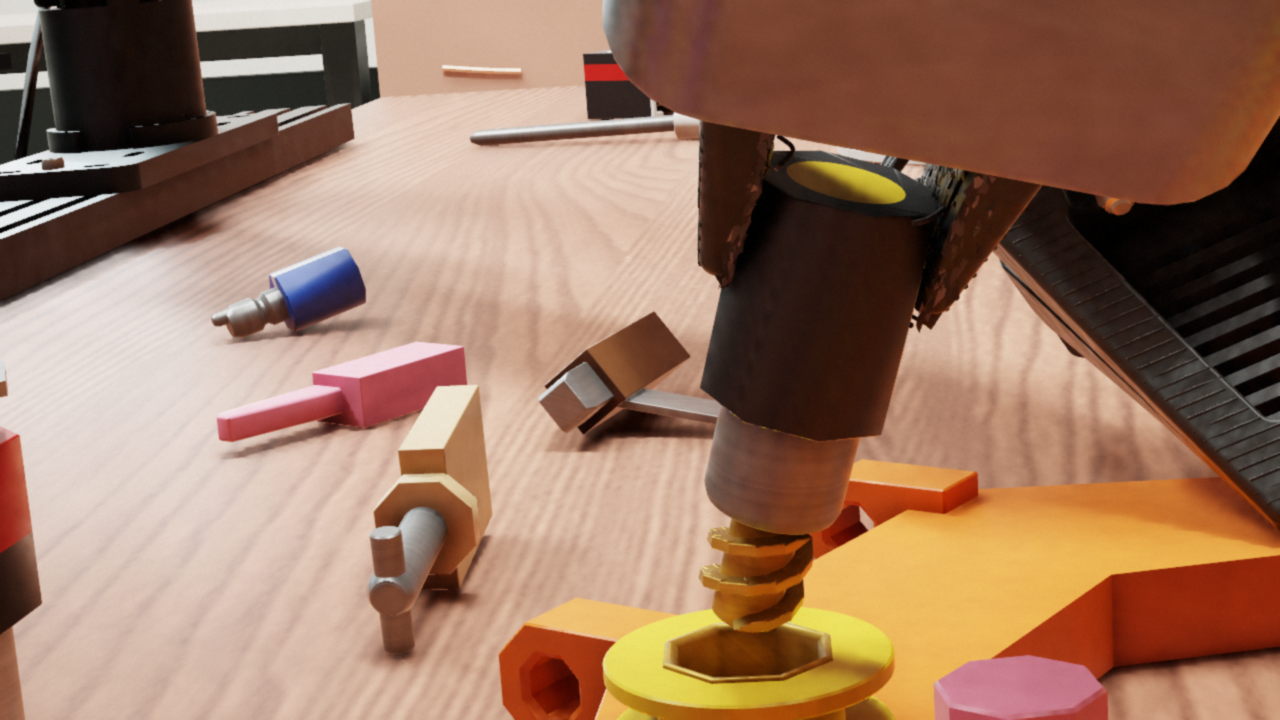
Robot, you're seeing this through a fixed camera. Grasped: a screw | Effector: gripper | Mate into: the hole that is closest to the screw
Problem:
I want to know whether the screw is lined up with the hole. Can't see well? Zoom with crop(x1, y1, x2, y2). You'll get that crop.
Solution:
crop(460, 210, 970, 720)
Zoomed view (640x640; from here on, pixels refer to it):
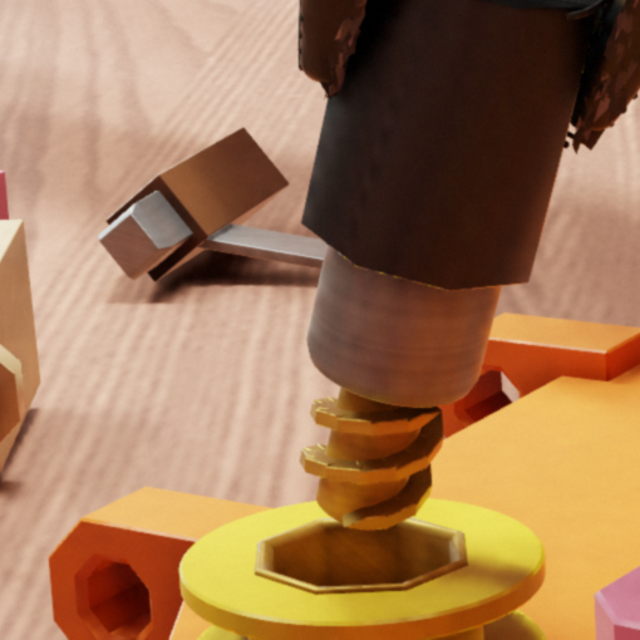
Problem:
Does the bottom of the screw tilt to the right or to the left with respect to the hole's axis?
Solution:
left
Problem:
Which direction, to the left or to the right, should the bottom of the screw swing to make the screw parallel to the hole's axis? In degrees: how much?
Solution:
right, 14.8 deg
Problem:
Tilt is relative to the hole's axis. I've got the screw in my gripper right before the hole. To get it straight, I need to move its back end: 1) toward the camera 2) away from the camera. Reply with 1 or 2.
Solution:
2
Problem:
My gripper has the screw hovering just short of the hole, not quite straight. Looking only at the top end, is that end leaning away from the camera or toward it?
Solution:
Toward the camera.
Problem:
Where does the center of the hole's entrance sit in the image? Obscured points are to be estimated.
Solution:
(361, 550)
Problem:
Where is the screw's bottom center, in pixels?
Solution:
(357, 507)
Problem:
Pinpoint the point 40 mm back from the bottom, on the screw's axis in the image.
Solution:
(450, 110)
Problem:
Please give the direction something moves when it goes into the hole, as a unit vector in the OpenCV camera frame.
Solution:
[0.07, 0.98, 0.21]
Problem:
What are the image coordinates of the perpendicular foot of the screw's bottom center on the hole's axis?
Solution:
(358, 507)
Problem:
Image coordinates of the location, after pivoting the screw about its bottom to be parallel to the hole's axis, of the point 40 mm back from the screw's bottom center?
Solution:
(331, 83)
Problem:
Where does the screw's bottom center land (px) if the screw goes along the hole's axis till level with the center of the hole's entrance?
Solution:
(360, 550)
